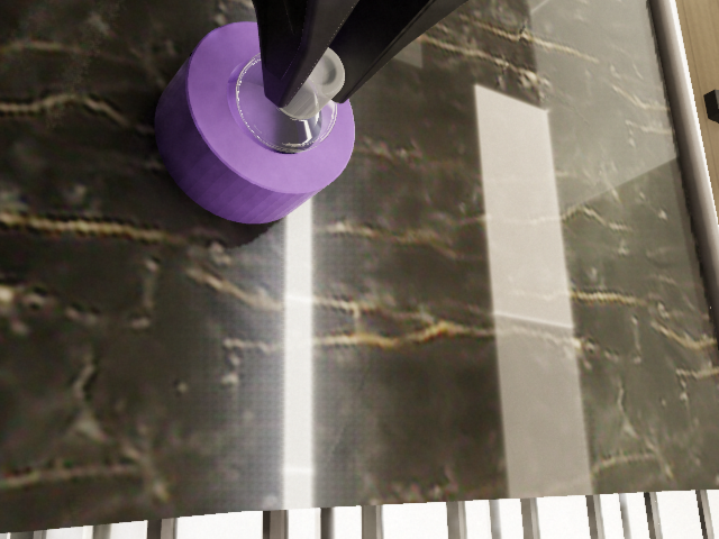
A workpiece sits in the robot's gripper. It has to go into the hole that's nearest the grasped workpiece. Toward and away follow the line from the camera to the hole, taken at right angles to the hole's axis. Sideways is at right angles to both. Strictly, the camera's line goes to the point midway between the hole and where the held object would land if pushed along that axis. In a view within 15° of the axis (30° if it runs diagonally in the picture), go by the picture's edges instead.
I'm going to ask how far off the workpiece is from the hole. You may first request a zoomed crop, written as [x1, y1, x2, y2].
[160, 10, 360, 210]
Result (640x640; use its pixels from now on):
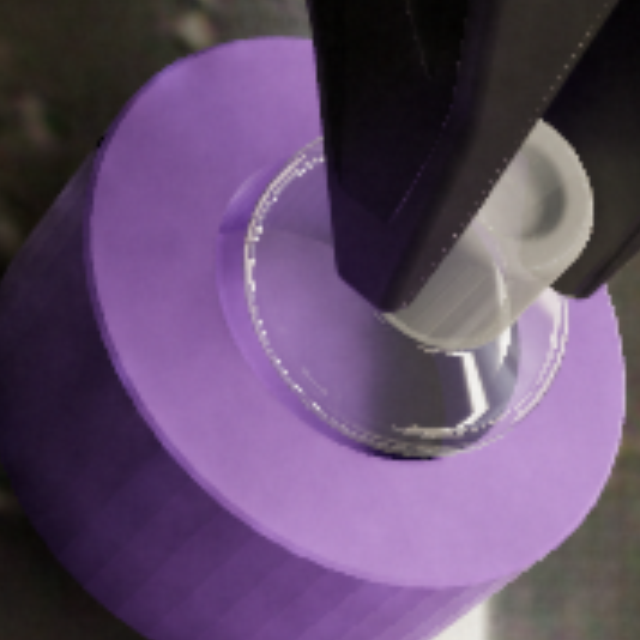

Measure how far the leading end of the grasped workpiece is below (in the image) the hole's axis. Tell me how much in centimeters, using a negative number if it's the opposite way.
0.17

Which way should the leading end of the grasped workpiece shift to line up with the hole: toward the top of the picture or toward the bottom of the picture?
Up

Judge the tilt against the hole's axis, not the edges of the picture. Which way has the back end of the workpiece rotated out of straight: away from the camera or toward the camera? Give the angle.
Toward the camera, 9°

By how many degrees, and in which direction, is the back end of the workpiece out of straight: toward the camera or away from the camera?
9°, toward the camera

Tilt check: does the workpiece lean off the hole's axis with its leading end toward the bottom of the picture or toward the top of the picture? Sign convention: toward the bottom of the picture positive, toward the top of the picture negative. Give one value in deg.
0

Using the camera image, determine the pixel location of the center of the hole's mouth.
(372, 304)

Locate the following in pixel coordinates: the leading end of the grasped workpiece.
(399, 299)

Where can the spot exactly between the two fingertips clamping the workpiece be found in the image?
(474, 289)

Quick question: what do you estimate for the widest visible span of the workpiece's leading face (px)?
345

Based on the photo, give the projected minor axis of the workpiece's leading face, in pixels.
284

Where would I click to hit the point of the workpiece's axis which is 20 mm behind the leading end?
(472, 228)

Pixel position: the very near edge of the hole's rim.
(277, 399)

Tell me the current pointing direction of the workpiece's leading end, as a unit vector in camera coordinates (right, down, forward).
[-0.47, 0.20, 0.86]

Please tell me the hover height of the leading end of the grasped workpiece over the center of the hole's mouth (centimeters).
0.42

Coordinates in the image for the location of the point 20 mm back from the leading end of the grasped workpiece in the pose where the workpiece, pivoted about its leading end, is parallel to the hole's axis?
(487, 212)

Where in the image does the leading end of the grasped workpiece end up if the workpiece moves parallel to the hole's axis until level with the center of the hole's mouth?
(381, 317)
